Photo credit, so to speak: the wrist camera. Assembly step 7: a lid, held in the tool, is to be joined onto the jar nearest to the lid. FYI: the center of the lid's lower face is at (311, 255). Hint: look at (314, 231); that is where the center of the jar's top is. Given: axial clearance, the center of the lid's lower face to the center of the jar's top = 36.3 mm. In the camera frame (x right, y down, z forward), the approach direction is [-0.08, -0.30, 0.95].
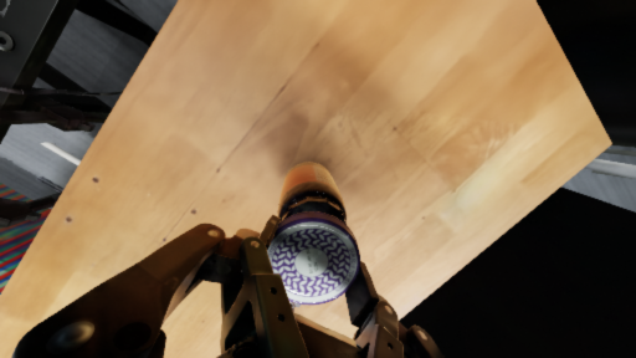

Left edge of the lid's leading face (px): (264, 259)
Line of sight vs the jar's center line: 33°
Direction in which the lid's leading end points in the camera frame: [-0.03, -0.22, 0.98]
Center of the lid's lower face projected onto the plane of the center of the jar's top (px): (309, 227)
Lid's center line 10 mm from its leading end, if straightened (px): (312, 265)
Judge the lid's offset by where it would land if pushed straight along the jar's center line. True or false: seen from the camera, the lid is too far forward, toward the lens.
True
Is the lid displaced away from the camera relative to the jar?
No
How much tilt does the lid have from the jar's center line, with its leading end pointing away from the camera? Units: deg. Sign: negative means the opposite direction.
+5
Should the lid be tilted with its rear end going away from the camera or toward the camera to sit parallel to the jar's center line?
Away
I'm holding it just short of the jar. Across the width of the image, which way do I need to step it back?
To the right.
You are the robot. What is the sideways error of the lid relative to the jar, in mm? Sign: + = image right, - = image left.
-4 mm
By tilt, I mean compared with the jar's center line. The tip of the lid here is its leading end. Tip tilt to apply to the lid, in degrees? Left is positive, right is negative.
+3°
